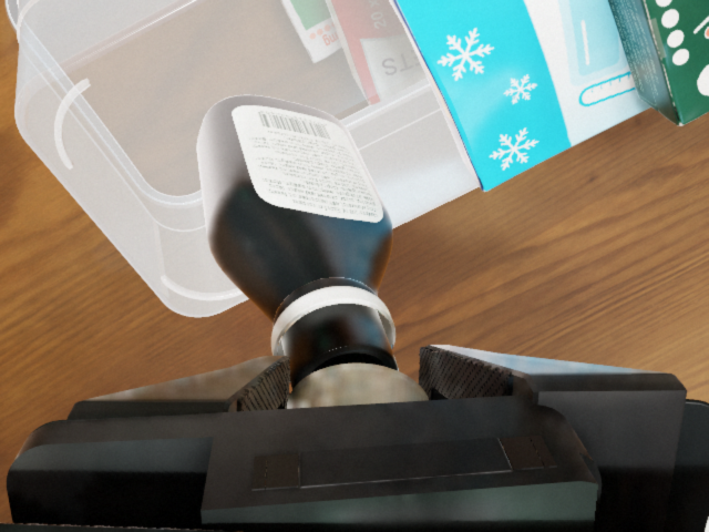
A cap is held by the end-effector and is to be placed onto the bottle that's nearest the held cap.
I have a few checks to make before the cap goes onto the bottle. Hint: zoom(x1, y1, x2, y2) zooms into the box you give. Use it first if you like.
zoom(250, 262, 520, 532)
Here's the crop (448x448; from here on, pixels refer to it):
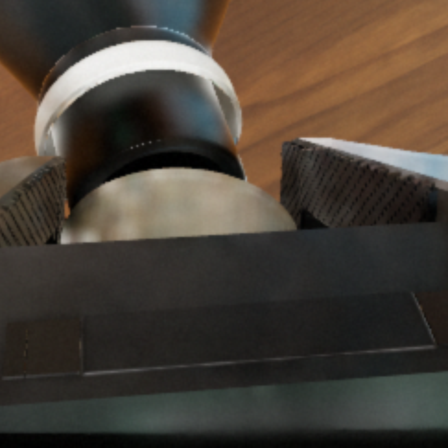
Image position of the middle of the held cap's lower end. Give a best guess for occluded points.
[180, 245]
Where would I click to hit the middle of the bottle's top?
[160, 203]
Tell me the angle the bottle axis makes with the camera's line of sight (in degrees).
48.6°
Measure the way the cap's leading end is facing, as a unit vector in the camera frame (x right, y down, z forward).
[0.02, -0.67, 0.74]
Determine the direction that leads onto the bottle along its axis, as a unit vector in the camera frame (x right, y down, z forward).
[-0.22, -0.61, 0.76]
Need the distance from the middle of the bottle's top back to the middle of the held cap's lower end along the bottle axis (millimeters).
12 mm
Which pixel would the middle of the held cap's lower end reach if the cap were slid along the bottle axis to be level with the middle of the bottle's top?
[160, 179]
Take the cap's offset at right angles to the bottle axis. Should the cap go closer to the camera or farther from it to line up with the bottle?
Farther
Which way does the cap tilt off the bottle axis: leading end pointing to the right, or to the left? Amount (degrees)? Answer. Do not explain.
right, 14.6°
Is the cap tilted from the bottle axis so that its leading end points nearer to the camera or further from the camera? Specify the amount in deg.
nearer, 0.2°
